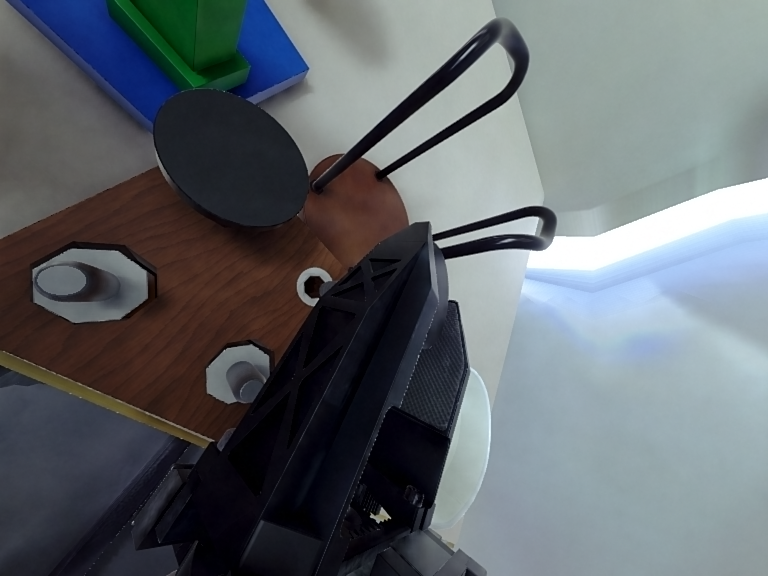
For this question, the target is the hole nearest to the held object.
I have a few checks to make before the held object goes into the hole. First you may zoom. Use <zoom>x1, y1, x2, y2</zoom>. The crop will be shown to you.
<zoom>250, 230, 350, 330</zoom>
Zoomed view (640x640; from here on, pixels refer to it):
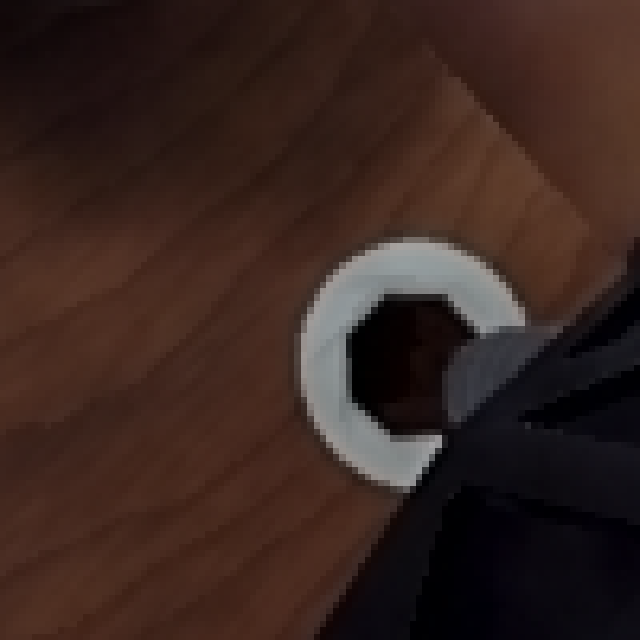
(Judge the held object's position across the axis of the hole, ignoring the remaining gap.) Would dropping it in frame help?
No
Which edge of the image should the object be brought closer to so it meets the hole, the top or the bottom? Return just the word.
top
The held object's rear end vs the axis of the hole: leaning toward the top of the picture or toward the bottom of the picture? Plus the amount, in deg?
6° down
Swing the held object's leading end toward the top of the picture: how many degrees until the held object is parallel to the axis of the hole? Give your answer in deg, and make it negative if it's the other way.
-6
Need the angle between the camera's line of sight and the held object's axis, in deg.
41
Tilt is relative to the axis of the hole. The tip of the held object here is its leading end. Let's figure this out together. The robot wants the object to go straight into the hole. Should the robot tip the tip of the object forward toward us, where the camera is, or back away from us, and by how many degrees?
Back away from us, 13 degrees.
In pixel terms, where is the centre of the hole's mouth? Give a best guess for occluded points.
[424, 364]
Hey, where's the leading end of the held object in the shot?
[477, 386]
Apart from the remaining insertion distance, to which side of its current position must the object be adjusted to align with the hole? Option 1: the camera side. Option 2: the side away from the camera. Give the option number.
1
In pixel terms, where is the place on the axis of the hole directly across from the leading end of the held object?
[446, 361]
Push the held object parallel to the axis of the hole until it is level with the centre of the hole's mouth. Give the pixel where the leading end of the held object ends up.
[454, 389]
